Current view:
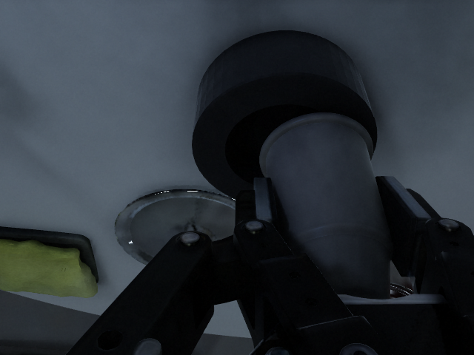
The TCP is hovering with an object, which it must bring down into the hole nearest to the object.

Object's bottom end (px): (314, 154)
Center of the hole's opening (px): (283, 151)
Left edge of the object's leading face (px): (260, 161)
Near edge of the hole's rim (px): (275, 105)
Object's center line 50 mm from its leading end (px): (333, 256)
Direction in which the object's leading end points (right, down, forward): [0.00, -0.73, 0.68]
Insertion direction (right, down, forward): [0.01, -0.74, 0.67]
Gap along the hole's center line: 2.9 mm
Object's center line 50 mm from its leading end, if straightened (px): (331, 256)
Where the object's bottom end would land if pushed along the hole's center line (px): (313, 149)
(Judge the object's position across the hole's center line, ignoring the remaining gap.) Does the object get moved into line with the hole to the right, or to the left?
left
